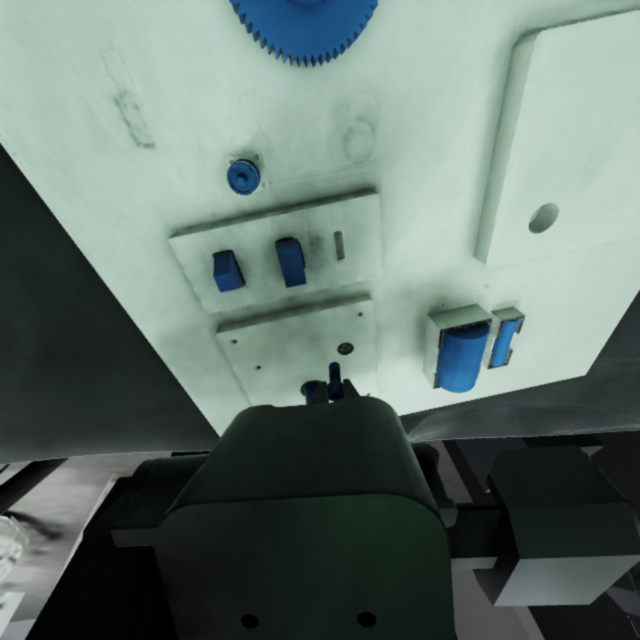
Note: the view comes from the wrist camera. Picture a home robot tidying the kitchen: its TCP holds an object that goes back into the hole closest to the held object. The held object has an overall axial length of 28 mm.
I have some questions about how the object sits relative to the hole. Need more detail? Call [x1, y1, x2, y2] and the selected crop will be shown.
[290, 300, 390, 400]
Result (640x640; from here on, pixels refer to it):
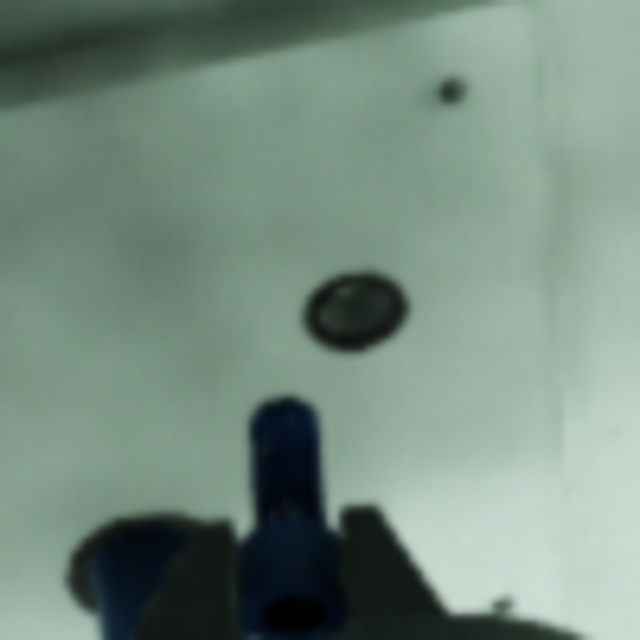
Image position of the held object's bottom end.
(283, 418)
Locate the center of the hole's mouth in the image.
(356, 312)
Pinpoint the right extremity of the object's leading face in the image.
(317, 412)
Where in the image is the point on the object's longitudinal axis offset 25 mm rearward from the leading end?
(293, 593)
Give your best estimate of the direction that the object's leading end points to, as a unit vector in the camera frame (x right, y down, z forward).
[0.00, -0.58, 0.81]
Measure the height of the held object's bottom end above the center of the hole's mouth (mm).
10 mm
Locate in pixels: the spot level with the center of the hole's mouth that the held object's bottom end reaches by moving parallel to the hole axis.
(268, 357)
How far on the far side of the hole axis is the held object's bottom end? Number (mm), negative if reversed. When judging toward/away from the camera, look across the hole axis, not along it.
+3
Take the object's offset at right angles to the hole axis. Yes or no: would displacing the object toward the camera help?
Yes
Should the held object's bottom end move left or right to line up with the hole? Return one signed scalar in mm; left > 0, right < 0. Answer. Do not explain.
-12
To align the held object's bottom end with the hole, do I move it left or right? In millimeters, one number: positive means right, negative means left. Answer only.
+12
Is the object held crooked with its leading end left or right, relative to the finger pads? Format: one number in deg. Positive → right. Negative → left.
0
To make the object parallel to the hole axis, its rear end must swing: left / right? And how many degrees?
Right, 7°
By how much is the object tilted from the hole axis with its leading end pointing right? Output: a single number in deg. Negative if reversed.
+7
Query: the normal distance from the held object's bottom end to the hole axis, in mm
12 mm
